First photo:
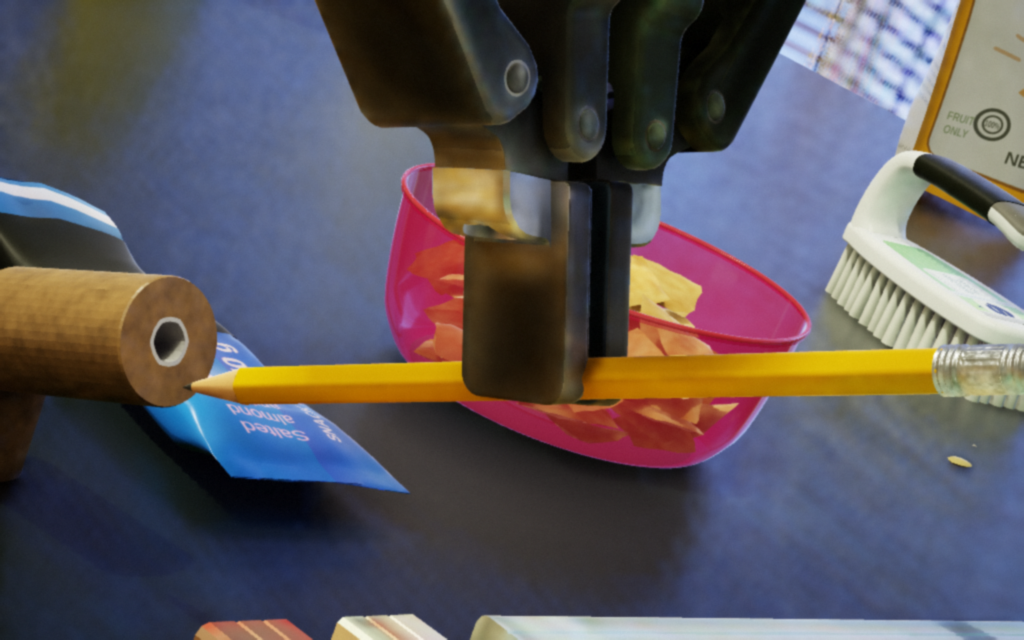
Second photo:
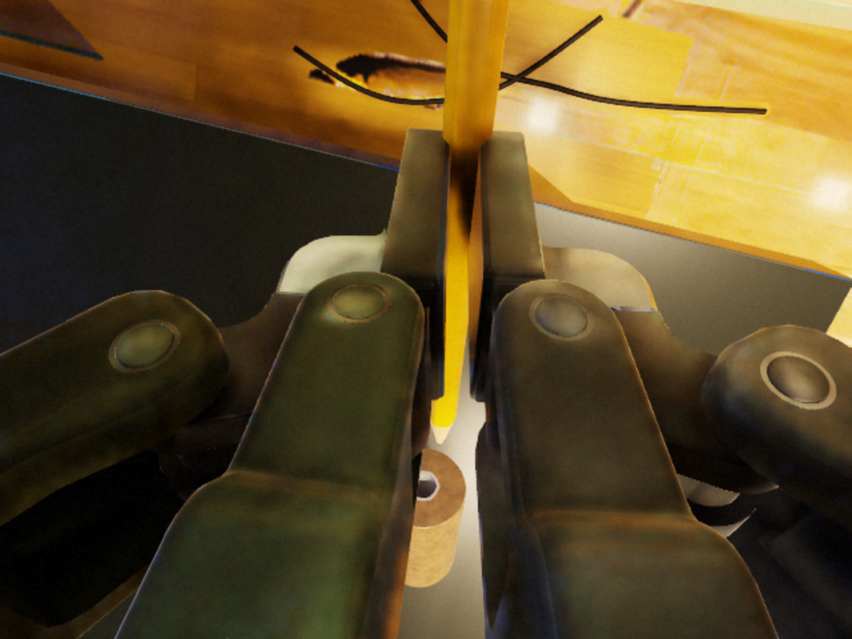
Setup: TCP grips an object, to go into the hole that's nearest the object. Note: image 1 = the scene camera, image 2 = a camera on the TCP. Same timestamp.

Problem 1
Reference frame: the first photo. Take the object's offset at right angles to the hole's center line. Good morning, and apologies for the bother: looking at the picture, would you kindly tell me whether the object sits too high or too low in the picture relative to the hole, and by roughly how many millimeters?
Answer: Too low, by 8.4 mm
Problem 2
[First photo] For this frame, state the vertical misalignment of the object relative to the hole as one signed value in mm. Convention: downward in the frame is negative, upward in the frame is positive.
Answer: -8.4 mm
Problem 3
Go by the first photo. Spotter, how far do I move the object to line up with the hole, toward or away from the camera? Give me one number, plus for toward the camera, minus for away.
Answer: -3.5 mm
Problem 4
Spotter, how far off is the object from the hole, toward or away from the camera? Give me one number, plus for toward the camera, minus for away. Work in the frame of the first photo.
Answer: +3.5 mm
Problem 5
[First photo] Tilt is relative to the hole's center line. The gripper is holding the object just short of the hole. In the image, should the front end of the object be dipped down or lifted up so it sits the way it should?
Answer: up
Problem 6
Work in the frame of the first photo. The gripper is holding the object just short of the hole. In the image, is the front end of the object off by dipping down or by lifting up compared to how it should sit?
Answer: down
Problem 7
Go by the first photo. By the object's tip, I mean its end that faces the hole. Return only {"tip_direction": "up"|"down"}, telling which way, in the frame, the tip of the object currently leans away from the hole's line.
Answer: {"tip_direction": "down"}
